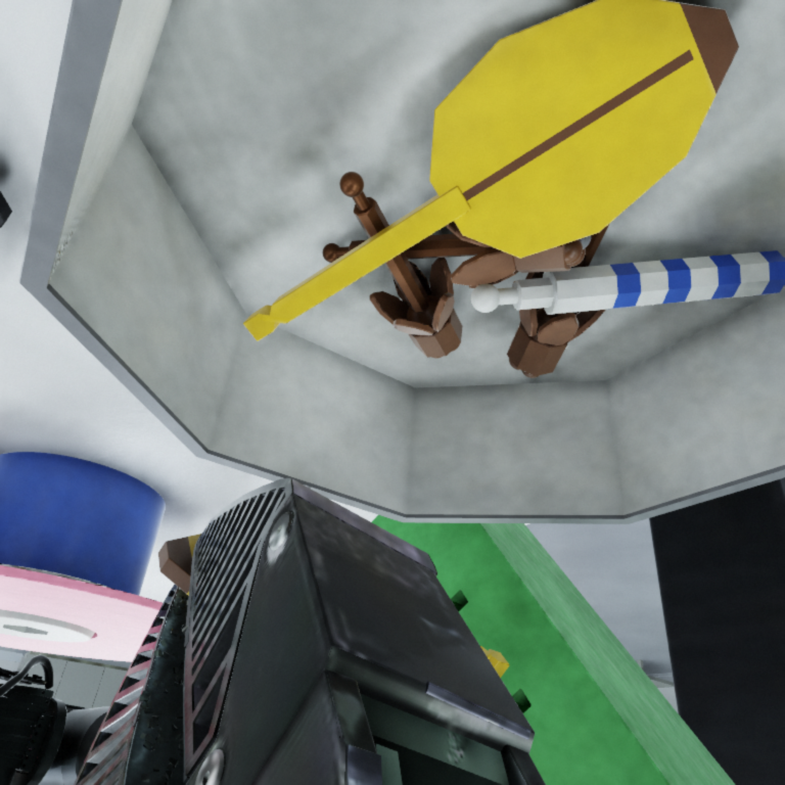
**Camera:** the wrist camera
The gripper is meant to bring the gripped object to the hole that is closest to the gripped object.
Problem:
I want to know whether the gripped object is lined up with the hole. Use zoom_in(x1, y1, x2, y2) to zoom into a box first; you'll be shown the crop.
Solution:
zoom_in(420, 590, 580, 750)
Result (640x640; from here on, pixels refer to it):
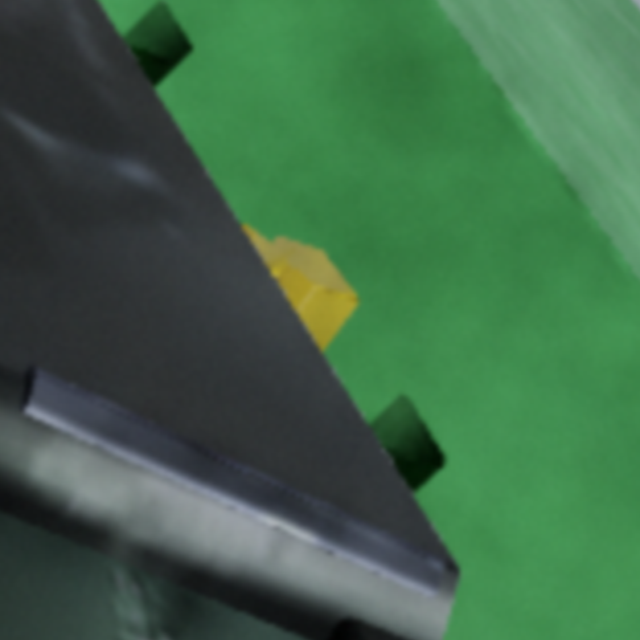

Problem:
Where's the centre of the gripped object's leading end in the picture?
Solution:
[321, 303]

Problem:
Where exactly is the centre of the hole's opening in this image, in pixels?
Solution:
[398, 451]

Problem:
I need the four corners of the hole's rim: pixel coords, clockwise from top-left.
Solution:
[350, 441], [404, 390], [448, 461], [392, 514]

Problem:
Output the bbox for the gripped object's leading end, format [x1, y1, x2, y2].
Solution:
[281, 248, 363, 359]

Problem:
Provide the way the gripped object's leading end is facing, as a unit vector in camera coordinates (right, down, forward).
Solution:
[0.73, 0.44, 0.52]

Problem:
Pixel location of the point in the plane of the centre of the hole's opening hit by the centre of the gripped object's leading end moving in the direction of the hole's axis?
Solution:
[437, 340]

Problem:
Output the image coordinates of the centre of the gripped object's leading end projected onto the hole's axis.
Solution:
[279, 420]

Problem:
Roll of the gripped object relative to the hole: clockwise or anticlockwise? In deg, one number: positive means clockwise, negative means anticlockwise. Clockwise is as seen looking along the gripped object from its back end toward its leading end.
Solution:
-8

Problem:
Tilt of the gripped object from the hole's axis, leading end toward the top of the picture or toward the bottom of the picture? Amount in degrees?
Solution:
0°

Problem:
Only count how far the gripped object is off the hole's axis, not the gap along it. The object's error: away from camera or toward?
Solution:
Toward the camera.

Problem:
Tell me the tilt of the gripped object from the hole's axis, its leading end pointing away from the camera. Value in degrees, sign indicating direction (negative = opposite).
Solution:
-7
